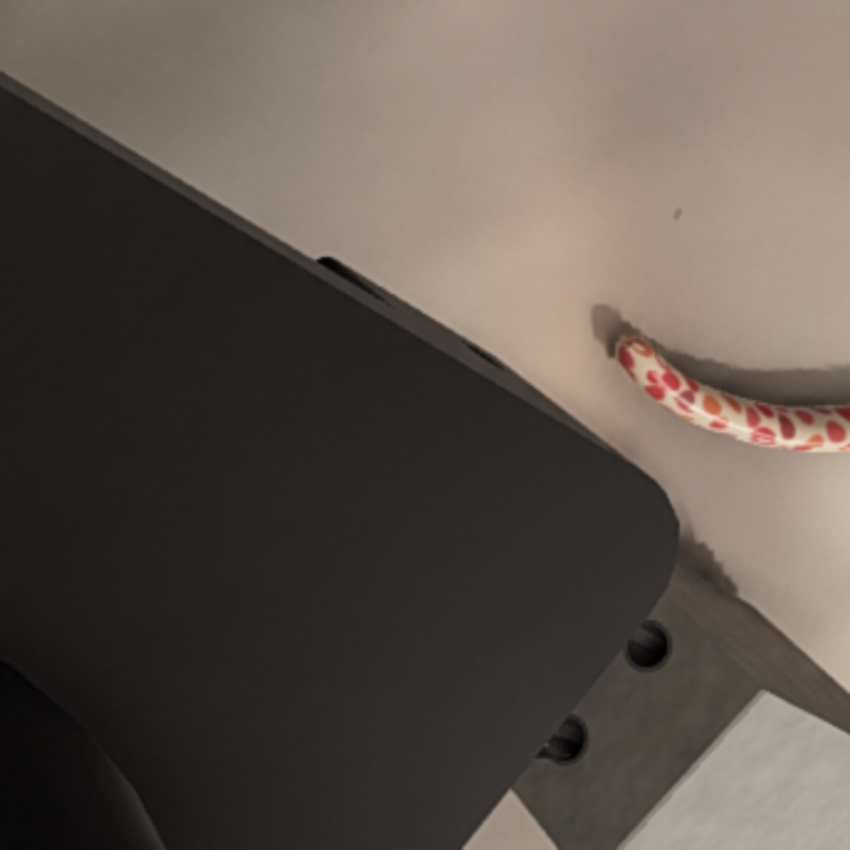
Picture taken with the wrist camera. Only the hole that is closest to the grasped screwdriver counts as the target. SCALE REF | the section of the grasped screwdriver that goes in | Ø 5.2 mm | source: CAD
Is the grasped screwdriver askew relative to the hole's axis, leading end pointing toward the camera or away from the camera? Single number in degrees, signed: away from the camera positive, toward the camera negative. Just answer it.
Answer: 0.1

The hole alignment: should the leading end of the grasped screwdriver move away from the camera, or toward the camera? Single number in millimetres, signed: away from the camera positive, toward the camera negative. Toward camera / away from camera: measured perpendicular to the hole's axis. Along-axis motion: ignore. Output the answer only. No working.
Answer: 3.2
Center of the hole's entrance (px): x=565, y=739
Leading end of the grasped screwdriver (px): x=566, y=753
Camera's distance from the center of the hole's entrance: 27.3 cm
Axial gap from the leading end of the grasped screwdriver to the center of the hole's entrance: 3.0 mm
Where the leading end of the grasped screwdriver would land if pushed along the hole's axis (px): x=579, y=759
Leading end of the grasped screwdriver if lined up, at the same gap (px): x=552, y=732
